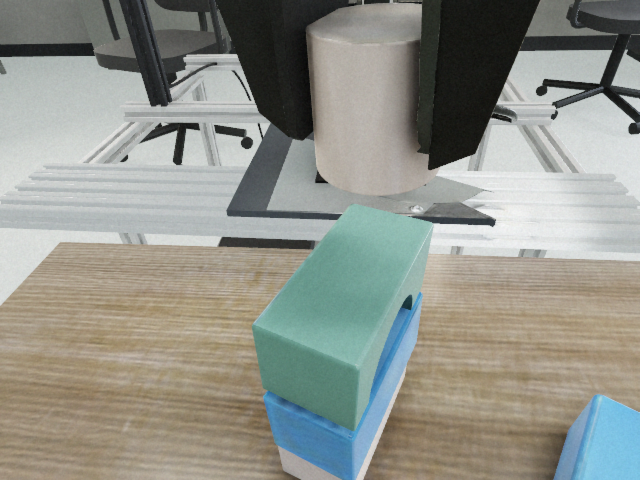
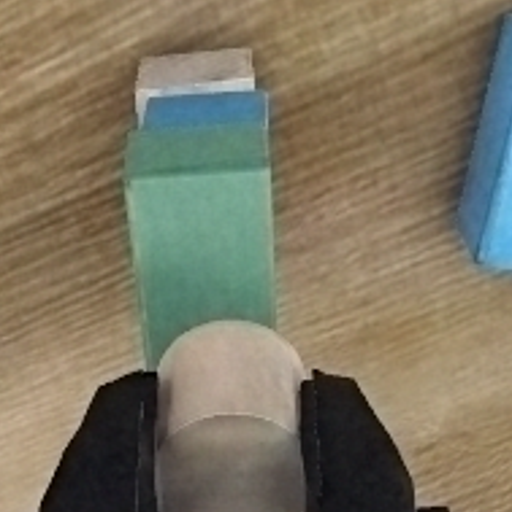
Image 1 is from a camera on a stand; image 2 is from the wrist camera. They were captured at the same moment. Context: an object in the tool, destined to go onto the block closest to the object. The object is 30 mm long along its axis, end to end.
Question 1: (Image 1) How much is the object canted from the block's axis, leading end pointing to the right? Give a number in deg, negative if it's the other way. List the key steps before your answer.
Leading end at x=377, y=161
30 mm back along its center line: x=381, y=20
If it were straight, that would be at x=384, y=18
The difference has a component of 3.3 px to the left
At about 5.38 px/mm, that's 3.3 / 5.38 = 0.6 mm
Its back end leans asin(0.6 / 30) = 1° that way, so its leading end points to the right
So: 1
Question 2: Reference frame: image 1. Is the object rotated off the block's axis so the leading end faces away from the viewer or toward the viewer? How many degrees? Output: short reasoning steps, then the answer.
If it were straight, the object would be seen about 62° from end-on
It's seen about 60° from end-on
Its back end leans 62 - 60 = 2° toward the viewer, so its leading end points away from the viewer
So: 2° away
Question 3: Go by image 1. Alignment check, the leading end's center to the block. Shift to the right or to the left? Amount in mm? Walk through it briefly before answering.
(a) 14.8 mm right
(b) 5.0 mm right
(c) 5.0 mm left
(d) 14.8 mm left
Leading end at x=377, y=161, block at x=354, y=266
Gap along the axis ≈ 33.8 mm
Pushed straight on, it lands at x=371, y=268
Its miss has a component of 17.5 px to the right
Scale that way ≈ 3.51 px/mm
Offset = 17.5 / 3.51 = 5.0 mm
So: c
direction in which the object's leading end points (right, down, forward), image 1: [0.06, 0.75, 0.65]
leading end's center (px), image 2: x=230, y=383
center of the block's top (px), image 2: x=207, y=309
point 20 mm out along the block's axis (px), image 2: x=206, y=354
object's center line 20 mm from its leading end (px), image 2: x=231, y=446
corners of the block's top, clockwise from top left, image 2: x=122, y=177, x=271, y=168, x=281, y=423, x=152, y=430
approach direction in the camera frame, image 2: [-0.01, -0.57, 0.82]
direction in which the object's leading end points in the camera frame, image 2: [-0.01, -0.61, 0.79]
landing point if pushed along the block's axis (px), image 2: x=229, y=302
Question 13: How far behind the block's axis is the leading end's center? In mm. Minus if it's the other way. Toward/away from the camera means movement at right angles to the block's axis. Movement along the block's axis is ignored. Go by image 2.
-1.6
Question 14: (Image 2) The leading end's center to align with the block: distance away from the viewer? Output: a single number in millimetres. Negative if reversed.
1.6
